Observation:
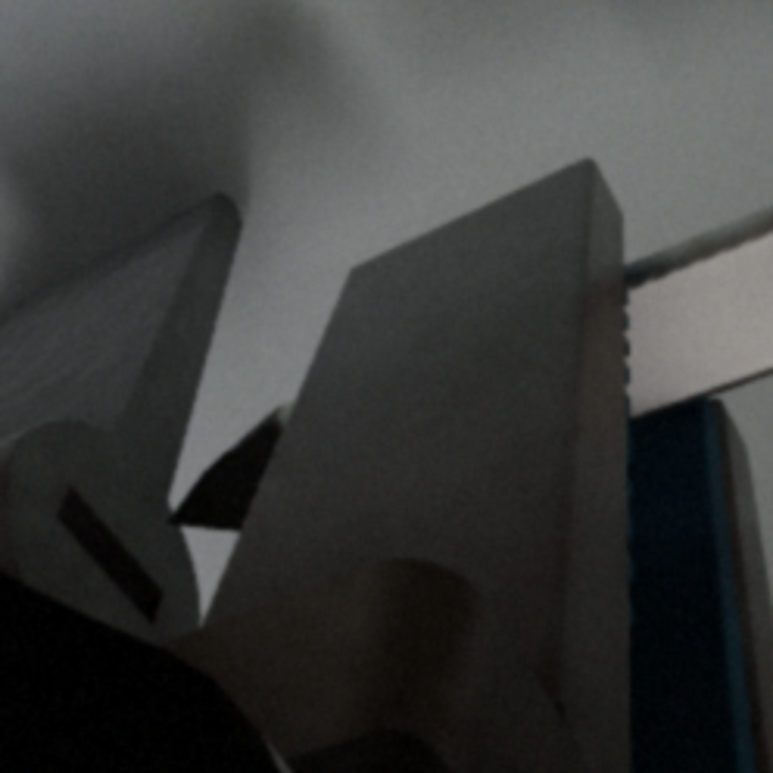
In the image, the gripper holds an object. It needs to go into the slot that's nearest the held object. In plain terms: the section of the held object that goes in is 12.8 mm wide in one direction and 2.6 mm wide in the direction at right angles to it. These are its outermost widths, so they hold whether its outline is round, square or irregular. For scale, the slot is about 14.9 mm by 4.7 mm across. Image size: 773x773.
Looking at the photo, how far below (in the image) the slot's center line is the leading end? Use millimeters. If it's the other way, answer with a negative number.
-0.7
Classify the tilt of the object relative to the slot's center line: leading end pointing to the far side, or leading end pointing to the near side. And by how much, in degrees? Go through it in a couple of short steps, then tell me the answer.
If it were straight, the object would be seen about 60° from end-on
It's seen about 56° from end-on
Its back end leans 60 - 56 = 4° to the near side, so its leading end points to the far side
Answer: Far side, 4 degrees
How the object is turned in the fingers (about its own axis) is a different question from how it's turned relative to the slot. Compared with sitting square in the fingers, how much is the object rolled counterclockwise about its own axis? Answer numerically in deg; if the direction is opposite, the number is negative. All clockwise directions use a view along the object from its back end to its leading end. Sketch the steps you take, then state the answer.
Across its leading end, its midline runs from [161, 518] to [169, 530]
Square in the fingers, that would run from [161, 518] to [170, 530]
So it's rolled about 1° clockwise
Answer: -1
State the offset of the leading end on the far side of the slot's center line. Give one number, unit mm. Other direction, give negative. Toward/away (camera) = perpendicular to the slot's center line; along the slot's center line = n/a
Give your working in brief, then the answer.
Leading end at [165, 524], slot at [111, 556]
Gap along the axis ≈ 4.6 mm
Pushed straight in, it lands at [127, 541]
Its miss has a component of 20.4 px to the far side
Scale that way ≈ 5.7 px/mm
Offset = 20.4 / 5.7 = 3.6 mm
Answer: +3.6
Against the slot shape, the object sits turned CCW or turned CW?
CW
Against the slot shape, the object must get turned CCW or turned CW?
CCW
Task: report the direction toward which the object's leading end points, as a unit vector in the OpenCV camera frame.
[-0.83, 0.35, 0.43]
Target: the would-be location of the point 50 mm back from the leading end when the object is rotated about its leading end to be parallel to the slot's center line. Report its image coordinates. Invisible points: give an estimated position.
[648, 306]
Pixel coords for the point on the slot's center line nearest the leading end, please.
[150, 538]
